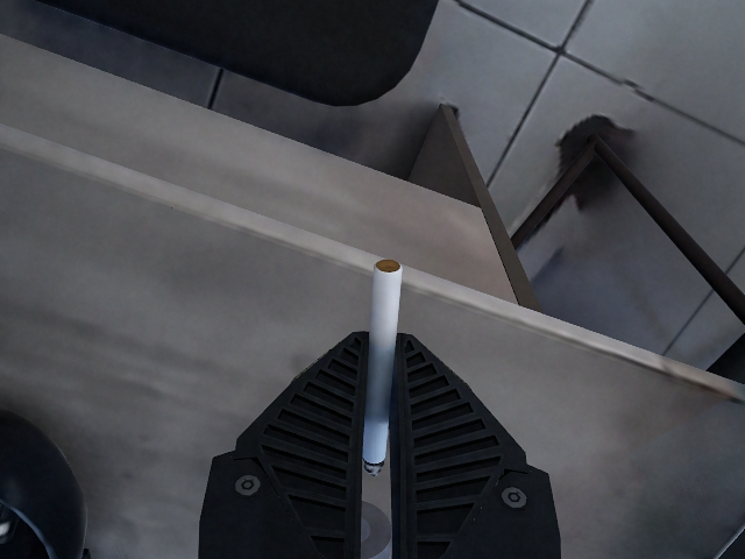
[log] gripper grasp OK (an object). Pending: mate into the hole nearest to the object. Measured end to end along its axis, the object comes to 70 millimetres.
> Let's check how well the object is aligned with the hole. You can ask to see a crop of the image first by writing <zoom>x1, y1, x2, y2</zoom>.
<zoom>300, 359, 500, 559</zoom>
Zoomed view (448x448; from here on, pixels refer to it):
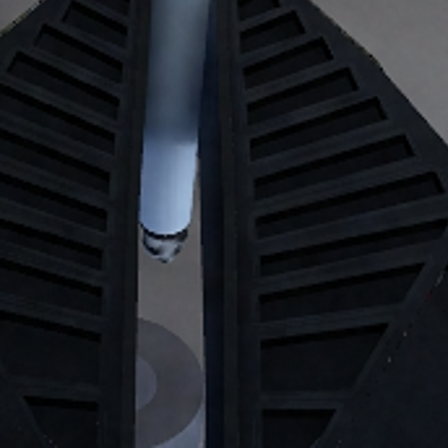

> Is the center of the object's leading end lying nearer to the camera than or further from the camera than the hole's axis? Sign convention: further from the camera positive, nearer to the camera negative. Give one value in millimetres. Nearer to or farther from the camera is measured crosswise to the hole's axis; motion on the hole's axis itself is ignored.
0.3

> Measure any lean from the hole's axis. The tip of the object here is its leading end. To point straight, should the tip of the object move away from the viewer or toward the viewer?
toward

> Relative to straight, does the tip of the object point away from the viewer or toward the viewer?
away

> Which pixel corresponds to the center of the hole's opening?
(119, 379)

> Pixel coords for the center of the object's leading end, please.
(161, 252)

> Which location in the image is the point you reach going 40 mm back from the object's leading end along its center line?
(179, 15)

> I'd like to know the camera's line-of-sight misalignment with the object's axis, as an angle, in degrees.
40°

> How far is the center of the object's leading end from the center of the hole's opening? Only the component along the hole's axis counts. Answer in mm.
23.0 mm

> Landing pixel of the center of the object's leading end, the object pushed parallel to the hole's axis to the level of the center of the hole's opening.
(148, 381)
